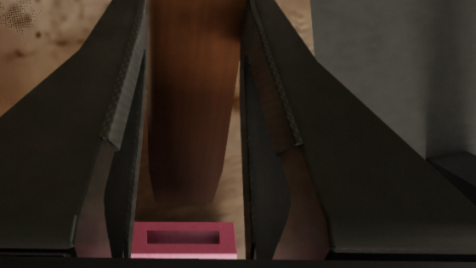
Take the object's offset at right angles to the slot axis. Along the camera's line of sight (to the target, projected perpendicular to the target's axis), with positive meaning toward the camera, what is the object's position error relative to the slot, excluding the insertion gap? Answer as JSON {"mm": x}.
{"mm": 16}
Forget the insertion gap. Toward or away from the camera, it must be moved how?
Away from the camera
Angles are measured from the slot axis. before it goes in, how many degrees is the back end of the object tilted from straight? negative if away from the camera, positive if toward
+17.7°
